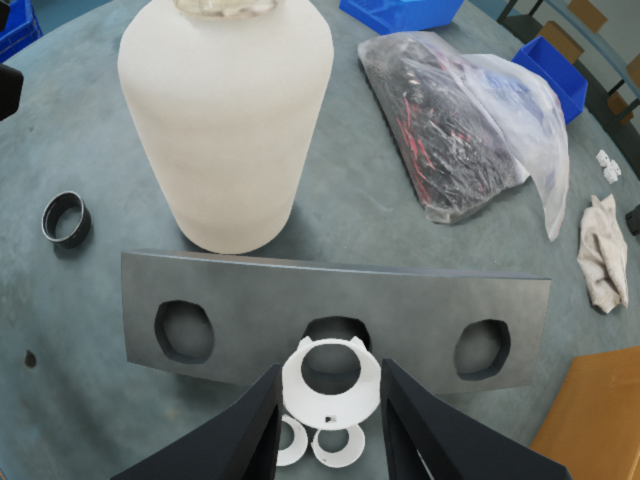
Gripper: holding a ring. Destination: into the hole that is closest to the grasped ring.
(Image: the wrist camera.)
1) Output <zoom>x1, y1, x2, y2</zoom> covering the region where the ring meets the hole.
<zoom>230, 260, 400, 430</zoom>
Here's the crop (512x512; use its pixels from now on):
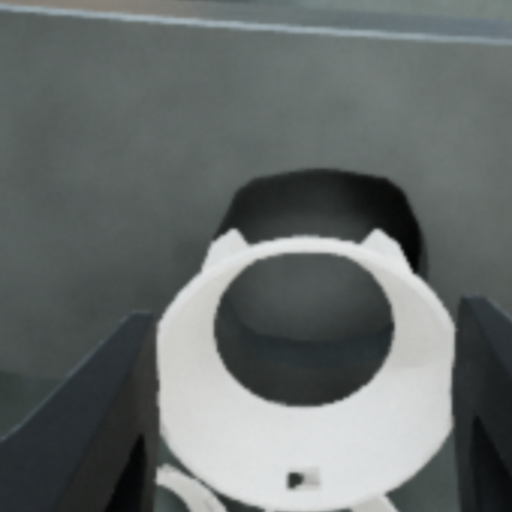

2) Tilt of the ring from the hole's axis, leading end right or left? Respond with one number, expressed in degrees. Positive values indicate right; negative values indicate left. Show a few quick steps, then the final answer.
Leading end at (304, 330)
10 mm back along its center line: (305, 361)
If it were straight, that would be at (304, 363)
The difference has a component of 0.5 px right
At about 7.82 px/mm, that's 0.5 / 7.82 = 0.1 mm
Its back end leans asin(0.1 / 10) = 1° that way, so its leading end points left
Final answer: -1

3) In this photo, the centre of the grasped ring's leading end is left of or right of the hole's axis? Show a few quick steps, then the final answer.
Leading end at (304, 330), hole at (319, 273)
Gap along the axis ≈ 21.5 mm
Pushed straight in, it lands at (303, 273)
Its miss has a component of 15.8 px left
Scale that way ≈ 6.28 px/mm
Offset = 15.8 / 6.28 = 2.5 mm
Final answer: left
